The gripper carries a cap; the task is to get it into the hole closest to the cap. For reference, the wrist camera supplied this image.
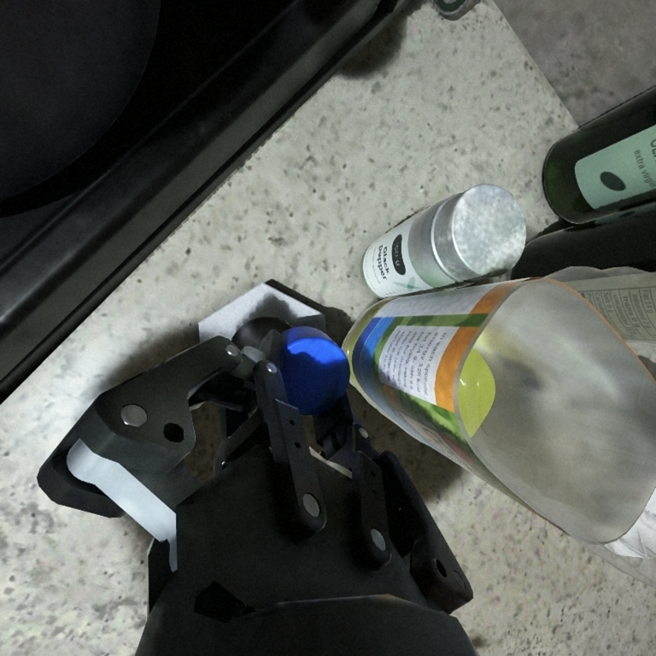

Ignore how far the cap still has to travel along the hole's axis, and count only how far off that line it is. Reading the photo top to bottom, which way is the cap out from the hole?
Toward the bottom

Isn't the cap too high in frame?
No

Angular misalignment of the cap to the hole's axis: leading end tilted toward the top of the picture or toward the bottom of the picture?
Up
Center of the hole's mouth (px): (267, 354)
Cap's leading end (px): (301, 361)
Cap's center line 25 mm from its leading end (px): (311, 377)
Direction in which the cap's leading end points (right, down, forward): [-0.27, -0.24, 0.93]

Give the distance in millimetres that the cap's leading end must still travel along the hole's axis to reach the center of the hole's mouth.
Hard to tell from nearly end-on: probably 15 to 36 mm. A side view would help.
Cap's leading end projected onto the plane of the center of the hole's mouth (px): (295, 357)
